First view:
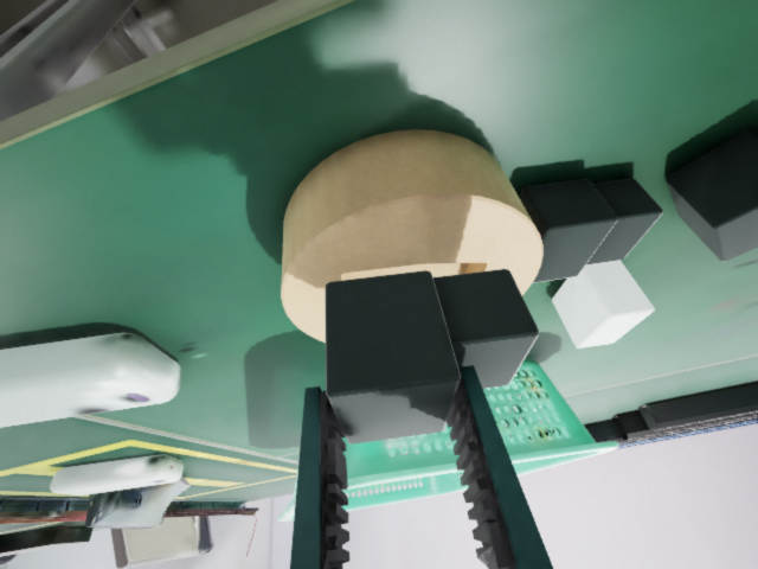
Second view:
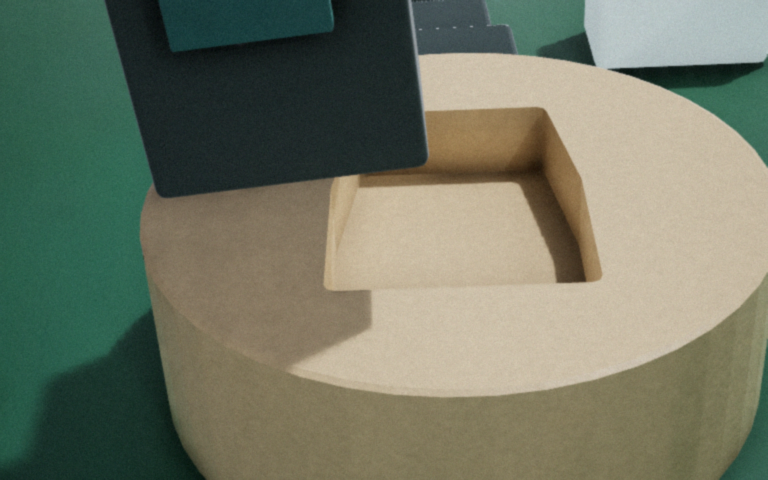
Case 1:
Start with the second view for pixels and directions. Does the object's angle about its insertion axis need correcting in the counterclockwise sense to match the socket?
No.
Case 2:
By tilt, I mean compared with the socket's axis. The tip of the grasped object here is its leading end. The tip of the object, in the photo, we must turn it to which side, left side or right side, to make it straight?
left
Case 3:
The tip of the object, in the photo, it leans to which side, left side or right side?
right
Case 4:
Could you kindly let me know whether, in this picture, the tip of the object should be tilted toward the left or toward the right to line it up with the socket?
The tip should be tilted toward the left.
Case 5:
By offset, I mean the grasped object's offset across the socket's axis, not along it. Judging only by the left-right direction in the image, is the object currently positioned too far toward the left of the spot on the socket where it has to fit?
Yes
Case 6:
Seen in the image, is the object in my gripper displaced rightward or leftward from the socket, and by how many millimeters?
Leftward, 29 mm
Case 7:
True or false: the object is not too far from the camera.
True
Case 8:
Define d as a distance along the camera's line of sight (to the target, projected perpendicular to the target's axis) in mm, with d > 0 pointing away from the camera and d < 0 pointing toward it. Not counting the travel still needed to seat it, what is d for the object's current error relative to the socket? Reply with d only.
-4
